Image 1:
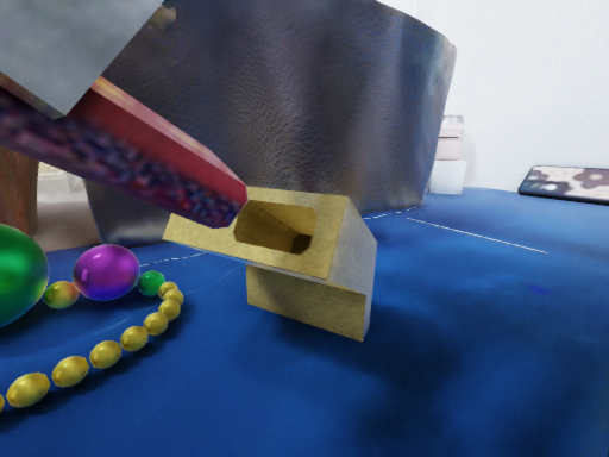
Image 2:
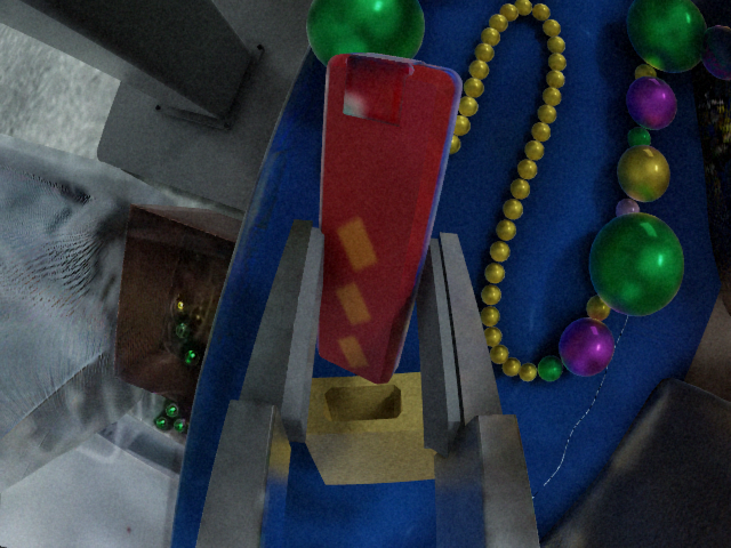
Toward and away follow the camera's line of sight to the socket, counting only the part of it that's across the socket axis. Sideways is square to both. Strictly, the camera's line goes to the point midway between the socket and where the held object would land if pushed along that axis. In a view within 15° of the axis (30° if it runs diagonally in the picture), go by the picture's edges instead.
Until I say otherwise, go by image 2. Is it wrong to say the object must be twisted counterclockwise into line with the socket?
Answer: No
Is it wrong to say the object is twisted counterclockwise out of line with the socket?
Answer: Yes
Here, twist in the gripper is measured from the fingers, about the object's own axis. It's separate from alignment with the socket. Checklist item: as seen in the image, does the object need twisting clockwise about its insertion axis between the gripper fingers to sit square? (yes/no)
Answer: No
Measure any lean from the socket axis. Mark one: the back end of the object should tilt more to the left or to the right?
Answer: left
